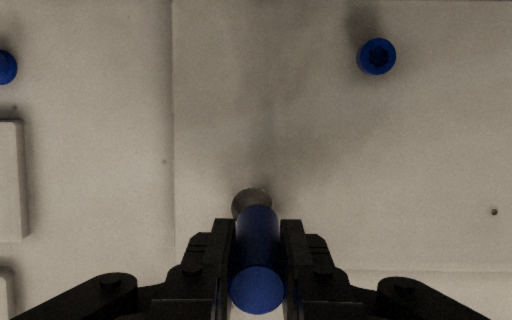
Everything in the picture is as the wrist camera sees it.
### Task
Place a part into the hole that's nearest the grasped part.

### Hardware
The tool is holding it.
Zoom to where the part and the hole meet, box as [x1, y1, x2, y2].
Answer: [170, 160, 320, 310]
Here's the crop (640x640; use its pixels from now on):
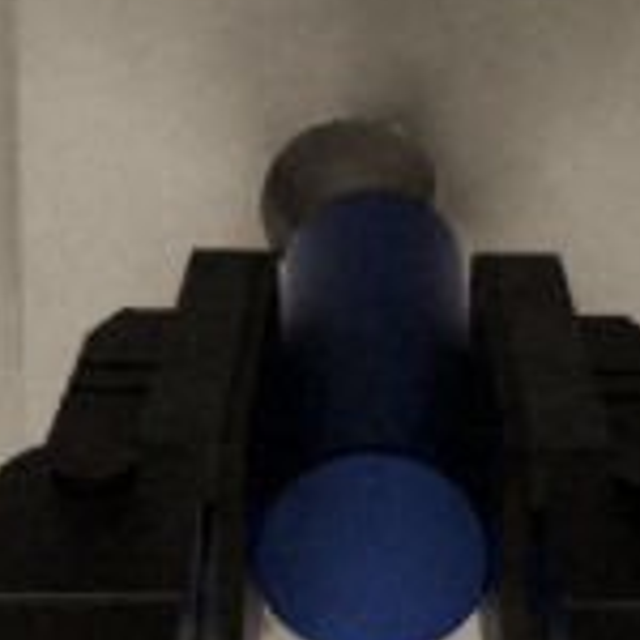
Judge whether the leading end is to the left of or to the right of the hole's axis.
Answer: right
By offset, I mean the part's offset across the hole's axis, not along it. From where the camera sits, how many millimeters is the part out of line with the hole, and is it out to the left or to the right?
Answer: 2.1 mm, to the right
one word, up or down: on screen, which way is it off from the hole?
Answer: down
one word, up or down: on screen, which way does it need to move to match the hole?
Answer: up
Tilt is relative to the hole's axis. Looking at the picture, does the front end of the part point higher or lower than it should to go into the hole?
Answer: higher
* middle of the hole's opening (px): (351, 205)
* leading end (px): (374, 271)
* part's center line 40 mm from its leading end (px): (372, 490)
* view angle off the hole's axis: 14°
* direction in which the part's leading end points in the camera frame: [0.01, -0.26, 0.97]
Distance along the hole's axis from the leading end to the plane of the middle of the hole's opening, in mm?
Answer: Hard to tell from nearly end-on: roughly 0 to 13 mm. A look from the side would settle it.
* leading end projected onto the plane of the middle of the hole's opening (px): (374, 248)
